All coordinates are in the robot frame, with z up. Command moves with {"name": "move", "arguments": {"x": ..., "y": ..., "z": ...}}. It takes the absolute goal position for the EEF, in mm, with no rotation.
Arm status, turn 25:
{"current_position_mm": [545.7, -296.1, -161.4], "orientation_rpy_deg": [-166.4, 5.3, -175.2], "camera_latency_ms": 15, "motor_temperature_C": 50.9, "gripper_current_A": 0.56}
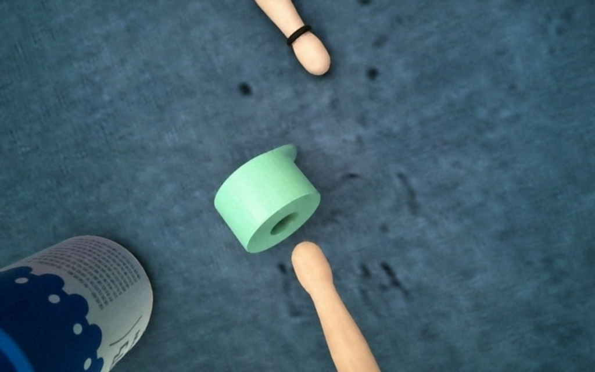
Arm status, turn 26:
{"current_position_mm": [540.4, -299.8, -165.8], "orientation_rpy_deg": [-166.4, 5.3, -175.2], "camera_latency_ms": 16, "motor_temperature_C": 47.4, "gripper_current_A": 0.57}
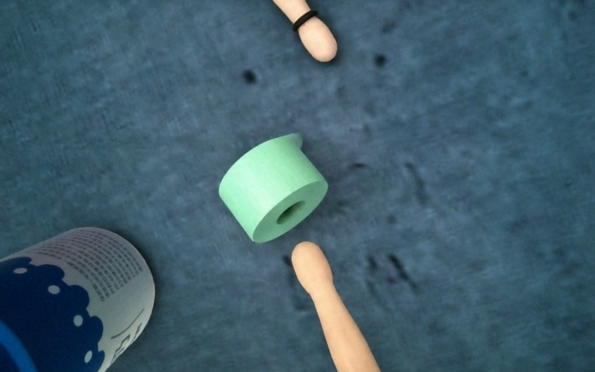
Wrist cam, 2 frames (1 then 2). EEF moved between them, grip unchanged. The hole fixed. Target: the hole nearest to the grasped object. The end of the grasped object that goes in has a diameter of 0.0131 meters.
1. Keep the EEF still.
{"name": "move", "arguments": {"x": 540.4, "y": -299.8, "z": -165.8}}
